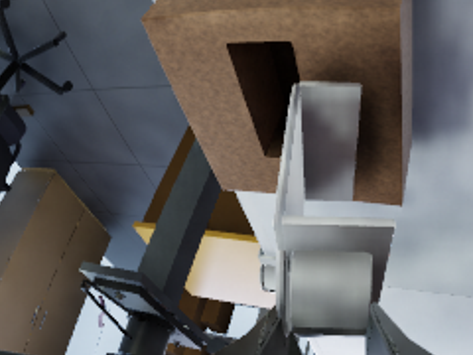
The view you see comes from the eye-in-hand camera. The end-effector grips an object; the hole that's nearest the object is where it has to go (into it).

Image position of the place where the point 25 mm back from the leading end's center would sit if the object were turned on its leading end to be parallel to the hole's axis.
(310,198)
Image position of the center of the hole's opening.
(276,106)
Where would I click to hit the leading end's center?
(326,145)
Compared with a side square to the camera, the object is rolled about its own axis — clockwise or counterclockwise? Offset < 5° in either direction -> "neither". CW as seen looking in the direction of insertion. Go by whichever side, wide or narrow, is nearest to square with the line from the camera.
neither
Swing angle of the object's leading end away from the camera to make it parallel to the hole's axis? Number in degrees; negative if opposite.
-8
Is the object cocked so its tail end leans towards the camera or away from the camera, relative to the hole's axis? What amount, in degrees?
8° towards
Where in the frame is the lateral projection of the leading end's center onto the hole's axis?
(269,122)
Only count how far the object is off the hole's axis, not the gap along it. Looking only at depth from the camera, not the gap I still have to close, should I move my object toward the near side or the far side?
Toward the near side.
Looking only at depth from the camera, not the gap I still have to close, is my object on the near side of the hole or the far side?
It's on the far side.
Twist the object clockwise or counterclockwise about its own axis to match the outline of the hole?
Counterclockwise
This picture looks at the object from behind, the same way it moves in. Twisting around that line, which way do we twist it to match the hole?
Counterclockwise.
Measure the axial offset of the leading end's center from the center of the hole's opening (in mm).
8.3
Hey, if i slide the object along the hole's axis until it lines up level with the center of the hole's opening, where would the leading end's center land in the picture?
(330,129)
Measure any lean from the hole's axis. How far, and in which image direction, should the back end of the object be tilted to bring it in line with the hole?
8° to the left
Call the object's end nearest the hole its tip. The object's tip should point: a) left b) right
b
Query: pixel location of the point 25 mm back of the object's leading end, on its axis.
(323,195)
